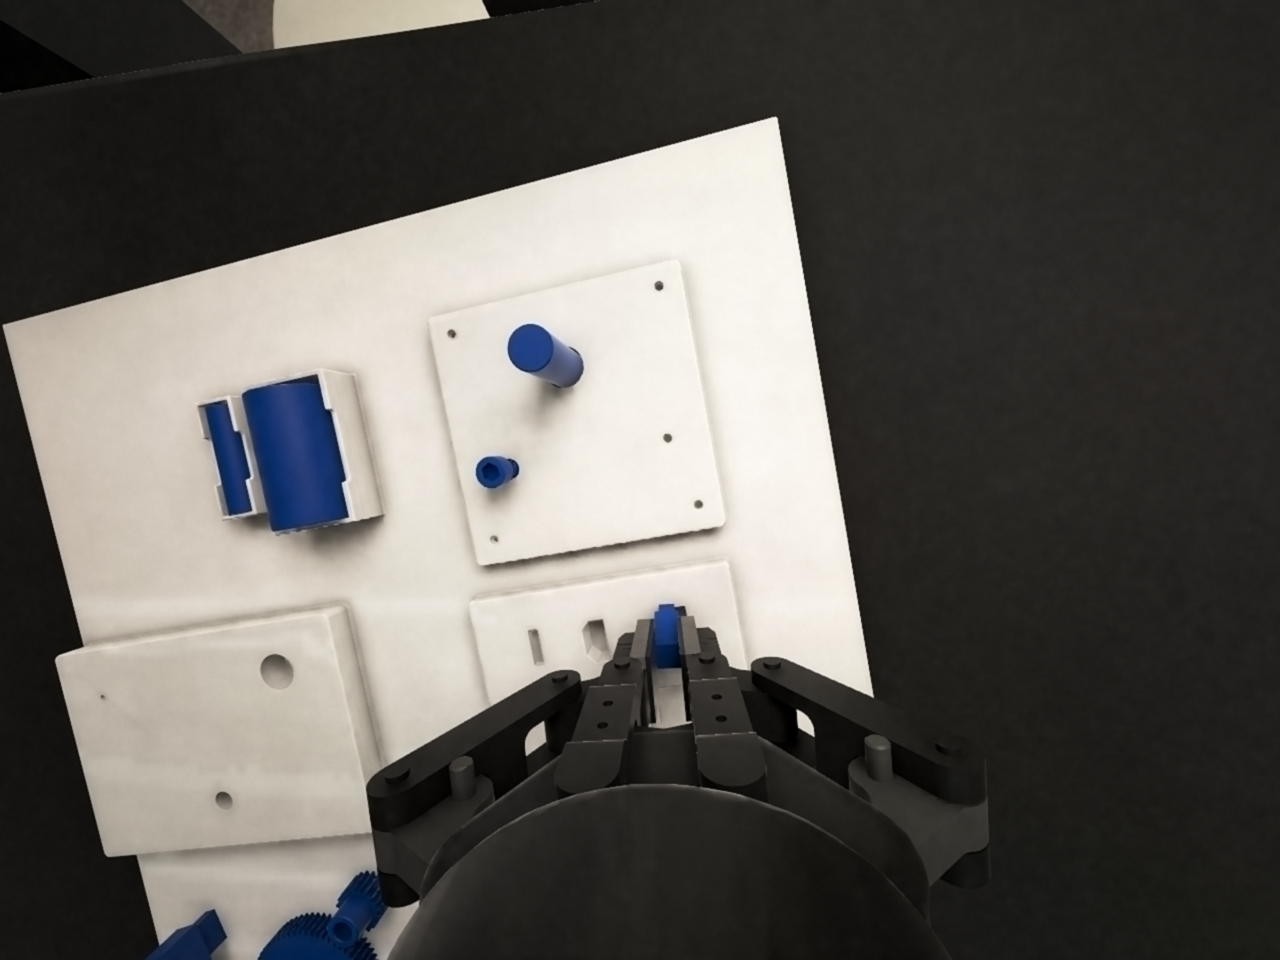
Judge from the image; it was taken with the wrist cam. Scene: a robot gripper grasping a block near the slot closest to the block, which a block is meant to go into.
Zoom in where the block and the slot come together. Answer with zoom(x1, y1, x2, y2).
zoom(610, 560, 710, 660)
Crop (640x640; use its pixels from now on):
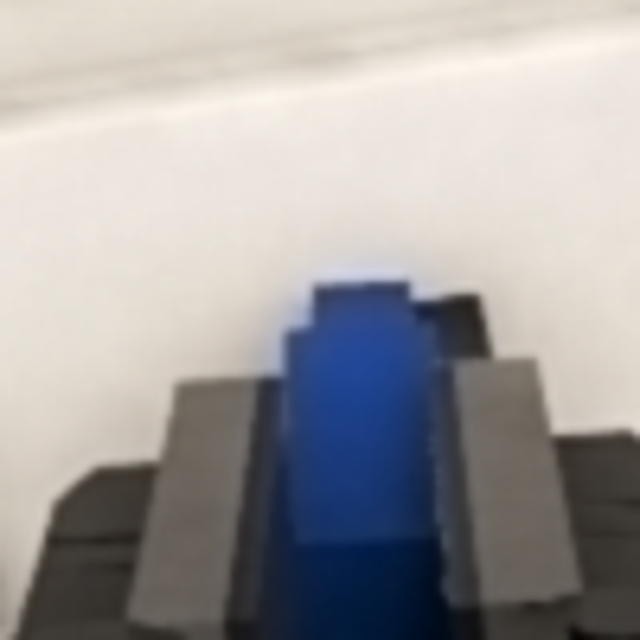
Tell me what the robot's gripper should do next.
Tilt the block's back end 4.3 deg left and 4.4 deg toward the camera, pivoting on its leading end. Roll it 7.0 deg counterclockwise, as seen from its back end. Shift the block 5 mm right and 2 mm away from the camera. Then push it straight in.
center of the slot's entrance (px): [450, 443]
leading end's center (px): [369, 412]
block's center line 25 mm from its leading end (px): [372, 608]
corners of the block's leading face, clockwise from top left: [311, 285], [410, 280], [427, 537], [329, 541]
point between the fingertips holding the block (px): [371, 572]
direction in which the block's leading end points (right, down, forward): [0.05, -0.16, 0.99]
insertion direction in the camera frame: [0.12, -0.07, 0.99]
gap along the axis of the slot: 2 mm
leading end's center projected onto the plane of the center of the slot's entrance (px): [371, 401]
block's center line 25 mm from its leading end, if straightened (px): [344, 572]
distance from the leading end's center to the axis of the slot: 6 mm
